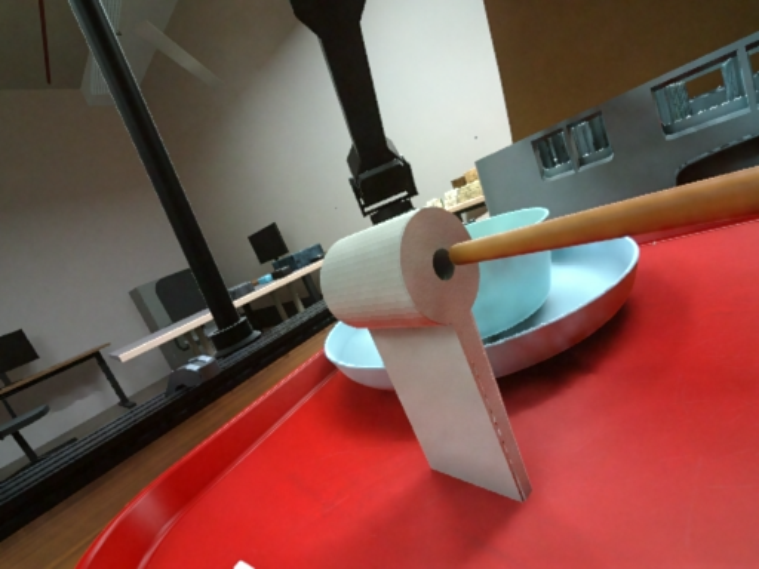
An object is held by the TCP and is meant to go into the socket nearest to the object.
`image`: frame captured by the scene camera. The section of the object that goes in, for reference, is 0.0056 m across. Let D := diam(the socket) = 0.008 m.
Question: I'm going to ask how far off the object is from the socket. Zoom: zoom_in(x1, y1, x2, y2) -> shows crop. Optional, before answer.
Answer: zoom_in(410, 200, 570, 360)
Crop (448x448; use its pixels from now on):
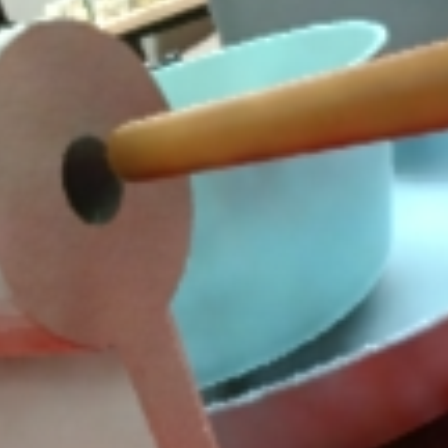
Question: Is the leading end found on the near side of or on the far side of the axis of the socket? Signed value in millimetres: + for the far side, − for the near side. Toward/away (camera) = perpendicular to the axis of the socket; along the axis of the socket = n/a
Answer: 1.3
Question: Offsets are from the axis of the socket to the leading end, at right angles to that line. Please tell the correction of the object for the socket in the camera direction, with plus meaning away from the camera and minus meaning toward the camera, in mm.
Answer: -1.3 mm
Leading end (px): (120, 156)
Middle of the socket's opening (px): (93, 180)
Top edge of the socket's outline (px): (83, 134)
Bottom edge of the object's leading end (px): (126, 185)
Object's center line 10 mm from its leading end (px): (222, 134)
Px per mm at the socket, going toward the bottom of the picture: 11.6
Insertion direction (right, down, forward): [-0.63, 0.12, 0.77]
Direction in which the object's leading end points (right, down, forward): [-0.63, 0.11, 0.77]
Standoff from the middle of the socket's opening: 2.4 mm
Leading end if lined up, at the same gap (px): (114, 175)
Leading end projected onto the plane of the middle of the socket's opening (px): (99, 161)
